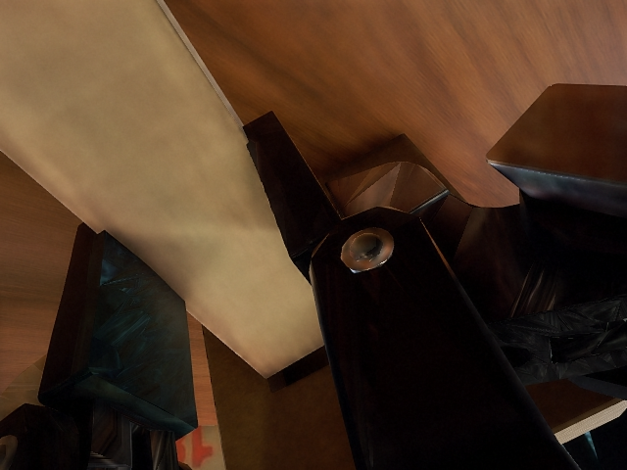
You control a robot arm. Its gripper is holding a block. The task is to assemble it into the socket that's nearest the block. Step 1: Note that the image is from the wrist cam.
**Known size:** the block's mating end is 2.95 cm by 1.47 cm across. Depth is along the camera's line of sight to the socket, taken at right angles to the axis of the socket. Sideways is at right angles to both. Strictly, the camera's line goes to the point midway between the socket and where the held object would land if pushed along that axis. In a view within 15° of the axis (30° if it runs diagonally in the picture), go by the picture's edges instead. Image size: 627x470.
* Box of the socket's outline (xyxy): [256, 283, 384, 394]
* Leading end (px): (307, 329)
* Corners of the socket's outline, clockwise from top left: (256, 336), (357, 283), (384, 336), (271, 394)
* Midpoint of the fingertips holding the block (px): (205, 203)
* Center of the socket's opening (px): (316, 336)

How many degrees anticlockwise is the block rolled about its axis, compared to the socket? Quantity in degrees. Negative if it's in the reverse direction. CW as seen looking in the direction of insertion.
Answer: 3

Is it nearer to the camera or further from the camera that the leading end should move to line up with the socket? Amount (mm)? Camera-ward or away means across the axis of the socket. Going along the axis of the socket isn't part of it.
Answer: Nearer, 2 mm

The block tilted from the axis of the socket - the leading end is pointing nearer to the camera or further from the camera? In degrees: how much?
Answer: Nearer, 9°

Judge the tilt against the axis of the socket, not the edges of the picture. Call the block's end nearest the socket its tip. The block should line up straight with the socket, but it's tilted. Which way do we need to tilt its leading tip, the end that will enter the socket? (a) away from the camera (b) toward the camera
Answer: a
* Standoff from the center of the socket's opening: 2 mm
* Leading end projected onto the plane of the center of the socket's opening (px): (310, 332)
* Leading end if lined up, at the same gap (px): (313, 333)

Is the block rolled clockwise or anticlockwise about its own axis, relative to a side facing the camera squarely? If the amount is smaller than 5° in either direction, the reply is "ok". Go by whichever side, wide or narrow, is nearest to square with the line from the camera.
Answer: Clockwise
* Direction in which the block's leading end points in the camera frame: [0.43, 0.65, 0.63]
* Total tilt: 9°
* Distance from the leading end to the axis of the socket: 2 mm
